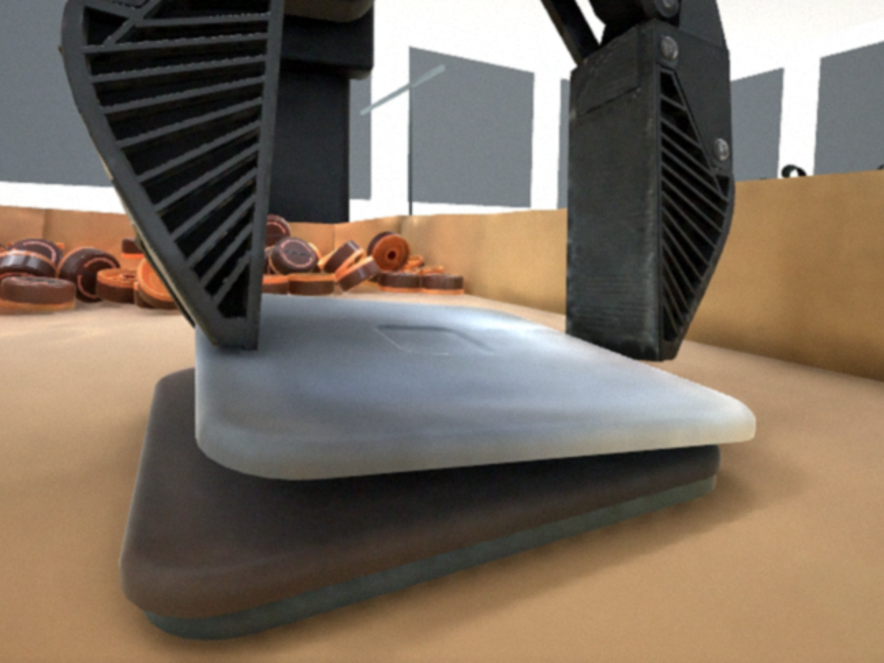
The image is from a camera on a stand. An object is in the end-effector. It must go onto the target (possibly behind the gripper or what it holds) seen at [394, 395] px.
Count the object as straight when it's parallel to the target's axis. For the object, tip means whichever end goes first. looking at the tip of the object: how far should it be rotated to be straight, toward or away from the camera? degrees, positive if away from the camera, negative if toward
-2°

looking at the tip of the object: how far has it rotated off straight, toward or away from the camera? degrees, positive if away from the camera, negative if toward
+2°

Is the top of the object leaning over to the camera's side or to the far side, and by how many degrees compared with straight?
To the camera's side, 2 degrees.

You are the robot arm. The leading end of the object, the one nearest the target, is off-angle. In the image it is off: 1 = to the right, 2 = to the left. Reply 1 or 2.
2

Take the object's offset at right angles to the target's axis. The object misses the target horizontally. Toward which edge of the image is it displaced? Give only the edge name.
right

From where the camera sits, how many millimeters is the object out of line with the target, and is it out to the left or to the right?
6.1 mm, to the right

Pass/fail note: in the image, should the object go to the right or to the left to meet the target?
To the left

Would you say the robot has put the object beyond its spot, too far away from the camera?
Yes

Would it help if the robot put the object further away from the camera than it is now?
No
